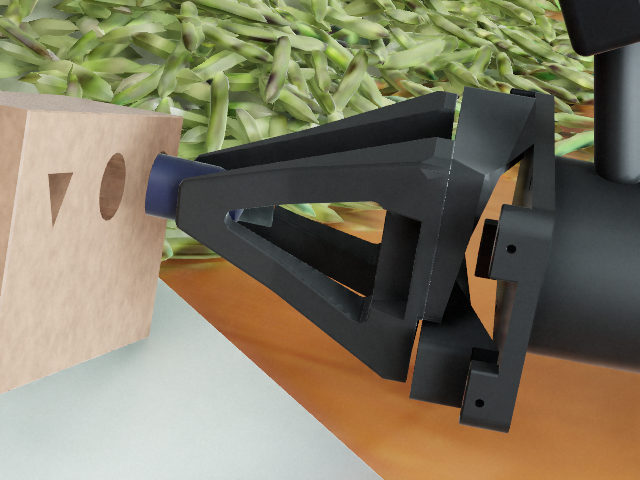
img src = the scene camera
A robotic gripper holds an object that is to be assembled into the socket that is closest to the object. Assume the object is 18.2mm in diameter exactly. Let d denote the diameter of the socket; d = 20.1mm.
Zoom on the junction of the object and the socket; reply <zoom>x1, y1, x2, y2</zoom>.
<zoom>40, 10, 300, 270</zoom>
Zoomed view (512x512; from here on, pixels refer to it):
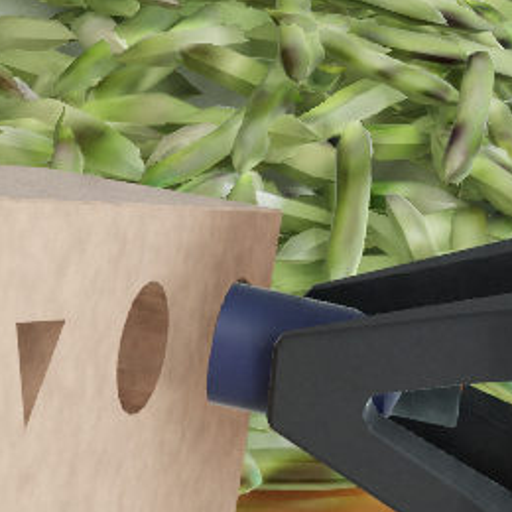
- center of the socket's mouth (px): (143, 348)
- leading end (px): (223, 342)
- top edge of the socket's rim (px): (155, 280)
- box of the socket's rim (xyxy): [116, 281, 168, 415]
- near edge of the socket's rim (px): (119, 343)
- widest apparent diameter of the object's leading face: 124 px
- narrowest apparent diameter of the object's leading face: 22 px
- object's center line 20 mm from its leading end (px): (355, 371)
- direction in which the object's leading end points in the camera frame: [-0.98, -0.21, 0.06]
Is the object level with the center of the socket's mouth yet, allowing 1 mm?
no
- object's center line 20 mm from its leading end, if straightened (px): (351, 367)
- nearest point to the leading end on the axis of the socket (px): (216, 361)
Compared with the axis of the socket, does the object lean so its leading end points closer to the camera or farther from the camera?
closer
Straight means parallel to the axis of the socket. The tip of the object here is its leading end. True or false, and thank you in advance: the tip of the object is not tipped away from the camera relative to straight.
True
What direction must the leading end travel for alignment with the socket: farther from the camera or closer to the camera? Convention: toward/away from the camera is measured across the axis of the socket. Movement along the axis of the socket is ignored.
closer
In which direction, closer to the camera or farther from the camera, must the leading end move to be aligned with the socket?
closer
